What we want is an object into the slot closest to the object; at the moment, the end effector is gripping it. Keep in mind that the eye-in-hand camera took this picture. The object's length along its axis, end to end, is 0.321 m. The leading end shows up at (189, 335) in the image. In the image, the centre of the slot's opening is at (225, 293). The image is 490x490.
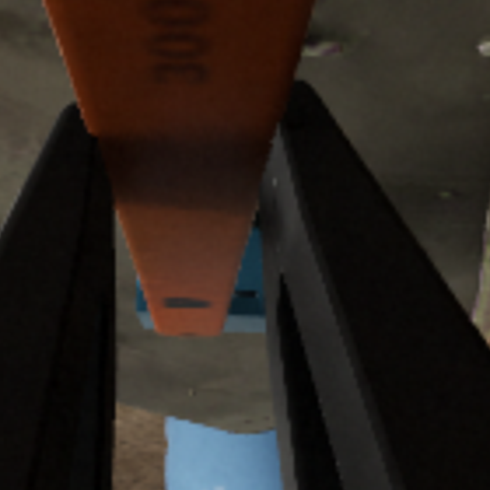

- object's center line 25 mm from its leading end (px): (188, 321)
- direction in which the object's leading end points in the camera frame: [0.07, 0.31, 0.95]
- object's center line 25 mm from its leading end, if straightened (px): (188, 323)
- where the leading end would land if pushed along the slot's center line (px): (189, 336)
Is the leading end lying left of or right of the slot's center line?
left
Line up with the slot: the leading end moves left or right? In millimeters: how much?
9 mm right
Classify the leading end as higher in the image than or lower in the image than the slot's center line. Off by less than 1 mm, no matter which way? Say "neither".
lower
